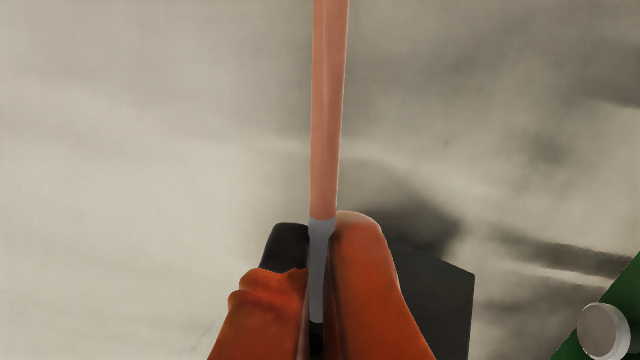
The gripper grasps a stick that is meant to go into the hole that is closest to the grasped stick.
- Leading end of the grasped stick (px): [317, 317]
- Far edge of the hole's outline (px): [315, 332]
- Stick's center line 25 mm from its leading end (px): [322, 213]
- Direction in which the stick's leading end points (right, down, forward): [-0.03, 0.86, 0.51]
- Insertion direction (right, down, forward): [-0.23, 0.83, 0.50]
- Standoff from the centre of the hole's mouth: 8.0 mm
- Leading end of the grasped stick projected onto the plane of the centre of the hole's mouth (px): [309, 343]

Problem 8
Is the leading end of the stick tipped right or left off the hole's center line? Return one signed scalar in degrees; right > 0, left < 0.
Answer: 11
